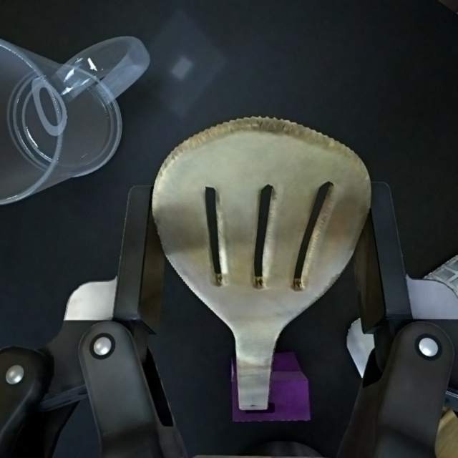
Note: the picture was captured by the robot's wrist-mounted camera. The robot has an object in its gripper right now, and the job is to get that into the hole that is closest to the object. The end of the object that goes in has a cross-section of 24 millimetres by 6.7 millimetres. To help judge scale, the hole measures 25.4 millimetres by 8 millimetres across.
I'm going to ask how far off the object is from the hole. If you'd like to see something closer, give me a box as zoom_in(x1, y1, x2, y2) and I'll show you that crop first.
zoom_in(190, 358, 290, 458)
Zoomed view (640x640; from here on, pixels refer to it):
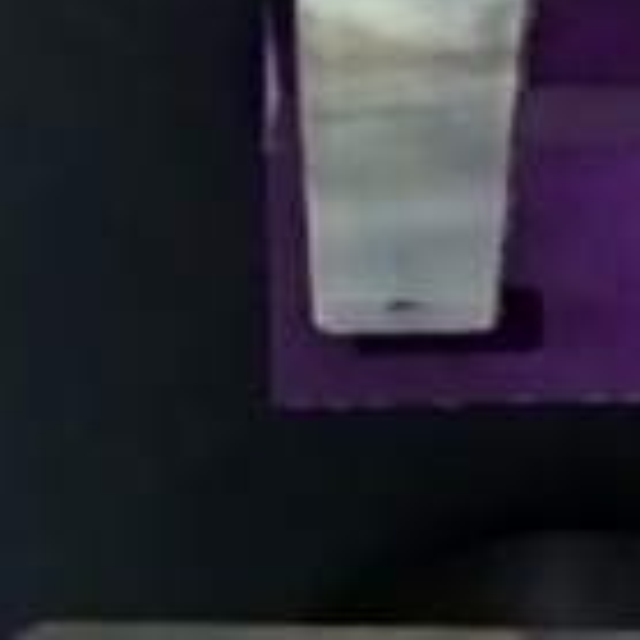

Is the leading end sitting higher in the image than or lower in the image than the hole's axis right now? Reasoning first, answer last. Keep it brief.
Leading end at (404, 307), hole at (447, 321)
Gap along the axis ≈ 3.3 mm
Pushed straight in, it lands at (404, 301)
Its miss has a component of 19.3 px up in the image
Scale that way ≈ 8.1 px/mm
Offset = 19.3 / 8.1 = 2.4 mm
=> Higher

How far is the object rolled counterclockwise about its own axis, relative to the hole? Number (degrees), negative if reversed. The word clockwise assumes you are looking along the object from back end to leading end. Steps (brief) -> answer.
Across its leading end, its midline runs from (316, 308) to (493, 307)
Matched to the hole, that would run from (316, 309) to (493, 306)
So it's rolled about 1° clockwise
=> -1

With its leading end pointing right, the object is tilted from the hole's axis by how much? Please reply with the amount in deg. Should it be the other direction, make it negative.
-1

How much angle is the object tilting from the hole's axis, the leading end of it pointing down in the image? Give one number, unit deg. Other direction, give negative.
24

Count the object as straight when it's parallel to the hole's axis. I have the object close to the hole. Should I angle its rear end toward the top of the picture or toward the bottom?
Bottom

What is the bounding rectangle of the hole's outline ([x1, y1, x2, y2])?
[349, 287, 547, 355]

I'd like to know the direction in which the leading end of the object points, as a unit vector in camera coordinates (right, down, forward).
[0.03, 0.56, 0.83]

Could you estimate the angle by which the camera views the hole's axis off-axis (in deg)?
14°

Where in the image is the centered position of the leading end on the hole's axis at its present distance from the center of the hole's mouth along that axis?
(448, 327)

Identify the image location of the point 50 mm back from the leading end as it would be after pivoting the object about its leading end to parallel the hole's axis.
(410, 419)
